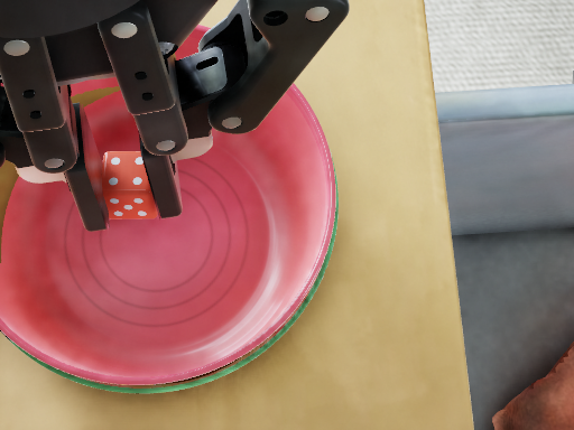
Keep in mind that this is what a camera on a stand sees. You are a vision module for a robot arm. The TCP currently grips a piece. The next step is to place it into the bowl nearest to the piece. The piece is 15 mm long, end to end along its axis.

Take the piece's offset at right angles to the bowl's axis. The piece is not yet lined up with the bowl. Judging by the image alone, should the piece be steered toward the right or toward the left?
Toward the right
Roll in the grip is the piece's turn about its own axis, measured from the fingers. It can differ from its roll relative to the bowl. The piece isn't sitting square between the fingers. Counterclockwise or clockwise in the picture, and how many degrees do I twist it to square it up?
Counterclockwise, 10°
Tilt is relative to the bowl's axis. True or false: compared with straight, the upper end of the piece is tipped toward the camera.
False
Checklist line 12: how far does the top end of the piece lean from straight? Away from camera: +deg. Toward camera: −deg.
13°
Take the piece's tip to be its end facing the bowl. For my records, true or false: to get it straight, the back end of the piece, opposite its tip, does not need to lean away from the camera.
True
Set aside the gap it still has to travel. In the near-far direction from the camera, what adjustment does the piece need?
Move it farther from the camera.
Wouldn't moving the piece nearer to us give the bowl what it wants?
No
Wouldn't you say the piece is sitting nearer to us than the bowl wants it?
Yes
